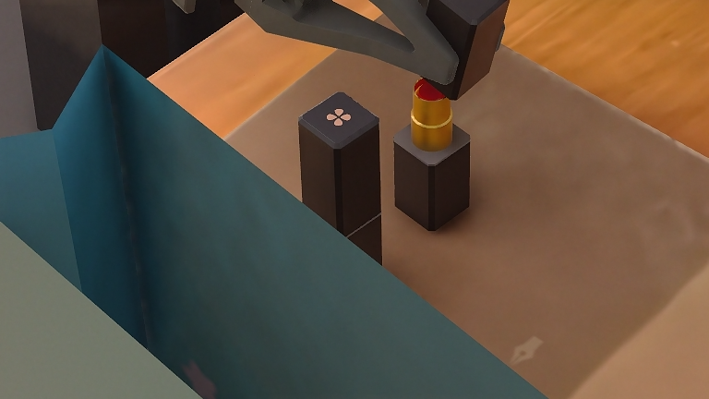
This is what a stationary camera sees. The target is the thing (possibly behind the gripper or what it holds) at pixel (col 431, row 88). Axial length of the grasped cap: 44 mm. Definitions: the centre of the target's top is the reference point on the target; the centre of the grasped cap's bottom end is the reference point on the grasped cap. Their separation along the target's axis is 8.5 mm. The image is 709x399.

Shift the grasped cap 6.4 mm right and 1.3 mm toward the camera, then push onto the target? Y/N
No. That move goes the wrong way. Tilt the grasped cap's upper end 8.9° left and 10.2° away from the camera, pivoting on its bottom. Shift the grasped cap 6.4 mm left and 1.3 mm toward the camera. Then slide it straight on.

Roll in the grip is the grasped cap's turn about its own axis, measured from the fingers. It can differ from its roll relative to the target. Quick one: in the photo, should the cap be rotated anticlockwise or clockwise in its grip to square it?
It should be rotated clockwise in its grip.

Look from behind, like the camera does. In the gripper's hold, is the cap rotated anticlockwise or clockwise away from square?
It's rotated anticlockwise by 5.2 degrees.

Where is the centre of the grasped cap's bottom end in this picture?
(450, 68)

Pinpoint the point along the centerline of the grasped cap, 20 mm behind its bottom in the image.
(459, 33)

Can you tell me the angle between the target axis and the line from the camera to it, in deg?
46.3

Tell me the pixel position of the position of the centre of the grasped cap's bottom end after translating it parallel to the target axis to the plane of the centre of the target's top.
(450, 86)

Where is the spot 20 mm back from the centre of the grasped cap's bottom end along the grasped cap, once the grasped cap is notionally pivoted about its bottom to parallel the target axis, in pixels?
(450, 25)
